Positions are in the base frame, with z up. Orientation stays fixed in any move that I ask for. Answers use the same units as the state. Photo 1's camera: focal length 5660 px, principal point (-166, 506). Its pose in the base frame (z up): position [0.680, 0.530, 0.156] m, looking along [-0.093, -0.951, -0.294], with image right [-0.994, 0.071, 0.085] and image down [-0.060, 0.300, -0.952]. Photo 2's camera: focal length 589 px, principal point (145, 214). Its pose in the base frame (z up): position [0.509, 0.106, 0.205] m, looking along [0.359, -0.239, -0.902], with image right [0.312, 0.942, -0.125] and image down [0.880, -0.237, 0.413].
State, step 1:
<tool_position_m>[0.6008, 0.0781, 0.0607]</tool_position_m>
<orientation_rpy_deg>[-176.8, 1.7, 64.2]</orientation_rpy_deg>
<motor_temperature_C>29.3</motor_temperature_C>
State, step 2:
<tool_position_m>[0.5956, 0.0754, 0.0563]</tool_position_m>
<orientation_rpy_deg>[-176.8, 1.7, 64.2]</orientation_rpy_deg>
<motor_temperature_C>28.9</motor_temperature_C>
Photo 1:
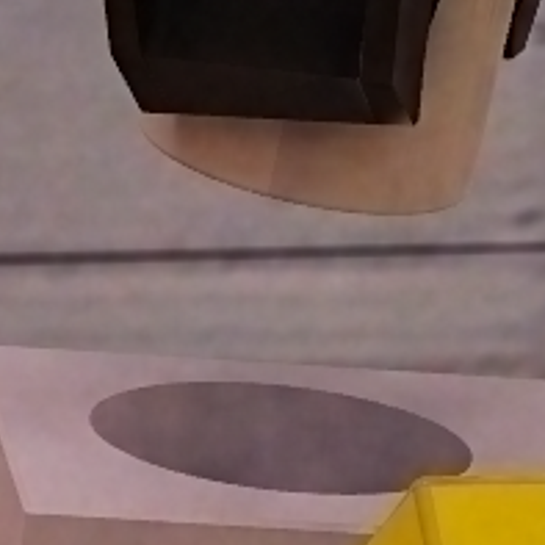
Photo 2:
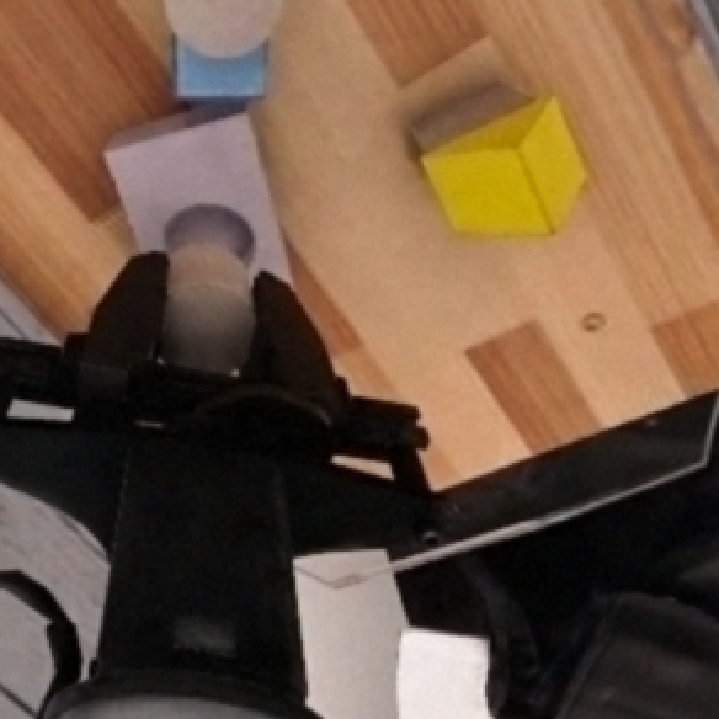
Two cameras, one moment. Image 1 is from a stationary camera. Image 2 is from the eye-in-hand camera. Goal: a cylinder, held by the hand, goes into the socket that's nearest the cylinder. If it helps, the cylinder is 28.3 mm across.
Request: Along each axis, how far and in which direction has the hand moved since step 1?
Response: [-0.0052, -0.0027, -0.0044]

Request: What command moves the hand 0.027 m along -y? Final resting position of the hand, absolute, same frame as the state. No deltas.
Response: [0.5956, 0.0484, 0.0563]

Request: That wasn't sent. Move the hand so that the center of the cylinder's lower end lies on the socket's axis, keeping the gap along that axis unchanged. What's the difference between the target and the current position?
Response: [-0.0006, 0.0009, 0.0000]
